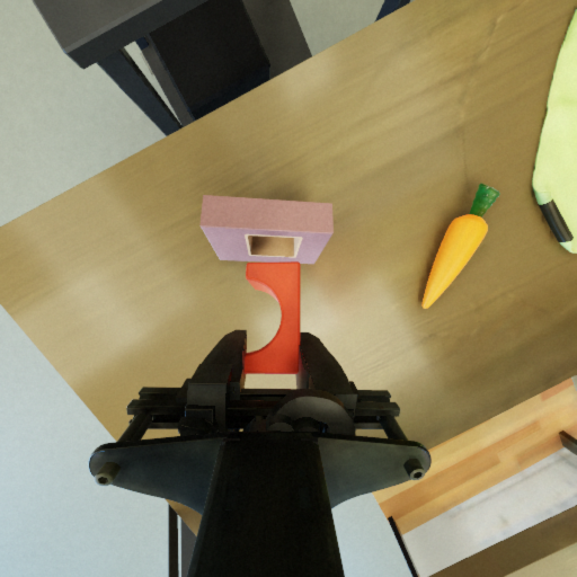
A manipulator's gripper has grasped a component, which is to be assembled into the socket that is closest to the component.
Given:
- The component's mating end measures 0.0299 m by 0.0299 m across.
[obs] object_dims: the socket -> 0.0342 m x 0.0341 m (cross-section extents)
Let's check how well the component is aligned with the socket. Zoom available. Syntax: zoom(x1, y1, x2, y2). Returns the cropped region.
zoom(110, 130, 390, 410)
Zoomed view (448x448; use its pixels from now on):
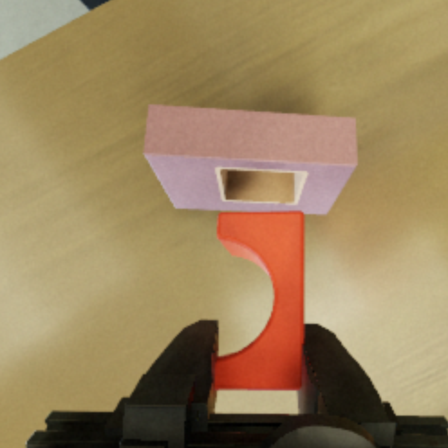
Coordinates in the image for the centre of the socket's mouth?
(260, 187)
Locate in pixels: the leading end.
(264, 223)
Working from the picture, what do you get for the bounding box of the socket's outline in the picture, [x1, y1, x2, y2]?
[219, 168, 303, 203]
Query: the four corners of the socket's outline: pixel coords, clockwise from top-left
(219, 168), (303, 173), (294, 203), (225, 200)
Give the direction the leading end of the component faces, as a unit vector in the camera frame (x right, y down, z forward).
[0.00, -0.98, 0.21]
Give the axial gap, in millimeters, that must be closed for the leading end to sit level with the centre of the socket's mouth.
23.6 mm
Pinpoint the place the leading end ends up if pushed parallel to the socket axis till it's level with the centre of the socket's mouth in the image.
(265, 166)
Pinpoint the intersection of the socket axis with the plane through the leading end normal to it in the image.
(259, 237)
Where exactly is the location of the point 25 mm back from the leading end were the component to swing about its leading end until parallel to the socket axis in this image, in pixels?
(262, 288)
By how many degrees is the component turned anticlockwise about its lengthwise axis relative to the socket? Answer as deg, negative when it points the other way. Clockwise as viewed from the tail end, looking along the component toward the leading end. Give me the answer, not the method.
7
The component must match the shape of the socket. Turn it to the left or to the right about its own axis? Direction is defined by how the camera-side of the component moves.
Right
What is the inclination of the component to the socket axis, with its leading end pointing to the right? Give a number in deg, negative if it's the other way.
-1
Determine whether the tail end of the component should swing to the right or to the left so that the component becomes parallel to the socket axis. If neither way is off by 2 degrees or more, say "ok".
ok
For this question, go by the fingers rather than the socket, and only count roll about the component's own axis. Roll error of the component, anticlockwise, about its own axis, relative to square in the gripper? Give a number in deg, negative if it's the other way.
6
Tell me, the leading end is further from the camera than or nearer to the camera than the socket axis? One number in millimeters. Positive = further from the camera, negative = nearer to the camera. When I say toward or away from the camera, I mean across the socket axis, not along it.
-21.2
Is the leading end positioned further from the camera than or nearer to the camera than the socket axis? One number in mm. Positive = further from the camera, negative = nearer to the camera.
-21.2
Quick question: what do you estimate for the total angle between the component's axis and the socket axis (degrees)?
1
